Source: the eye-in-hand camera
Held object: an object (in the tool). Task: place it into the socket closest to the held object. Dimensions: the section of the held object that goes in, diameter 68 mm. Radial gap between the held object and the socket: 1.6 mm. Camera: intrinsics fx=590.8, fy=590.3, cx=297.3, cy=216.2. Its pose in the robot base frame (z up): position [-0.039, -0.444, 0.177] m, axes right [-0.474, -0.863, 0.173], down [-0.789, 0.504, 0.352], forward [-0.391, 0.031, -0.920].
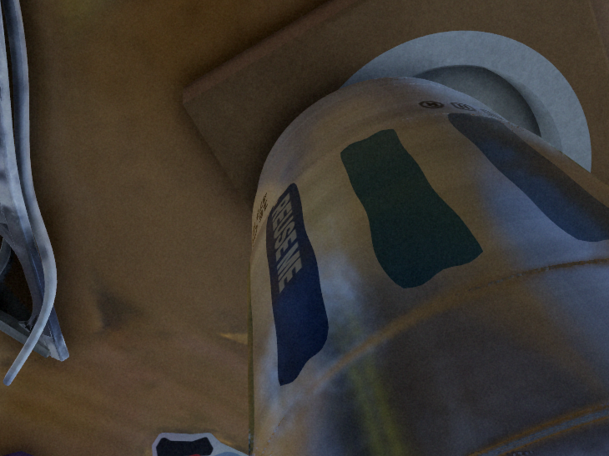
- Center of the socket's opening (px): [447, 194]
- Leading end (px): [380, 195]
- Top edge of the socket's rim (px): [459, 64]
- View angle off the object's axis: 34°
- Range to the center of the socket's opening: 17.2 cm
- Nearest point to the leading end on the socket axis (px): [457, 202]

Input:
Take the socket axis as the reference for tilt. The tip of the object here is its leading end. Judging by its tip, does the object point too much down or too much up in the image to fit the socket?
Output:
up

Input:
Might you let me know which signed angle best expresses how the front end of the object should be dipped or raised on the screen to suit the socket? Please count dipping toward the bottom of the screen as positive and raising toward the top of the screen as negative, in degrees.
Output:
+11°

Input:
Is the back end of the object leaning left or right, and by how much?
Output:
Left, 2°

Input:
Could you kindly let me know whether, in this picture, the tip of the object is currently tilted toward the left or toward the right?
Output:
The tip is tilted toward the right.

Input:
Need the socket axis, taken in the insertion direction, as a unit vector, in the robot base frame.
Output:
[0.00, 0.00, -1.00]

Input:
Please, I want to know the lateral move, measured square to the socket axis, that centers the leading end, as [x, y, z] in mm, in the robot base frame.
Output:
[-13.5, -17.7, 0.0]

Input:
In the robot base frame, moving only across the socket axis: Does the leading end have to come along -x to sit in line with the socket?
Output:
Yes

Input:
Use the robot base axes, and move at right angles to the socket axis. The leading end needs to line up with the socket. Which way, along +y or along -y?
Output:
-y

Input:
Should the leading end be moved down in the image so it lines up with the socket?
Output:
Yes

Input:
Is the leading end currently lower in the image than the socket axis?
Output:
No
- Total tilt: 11°
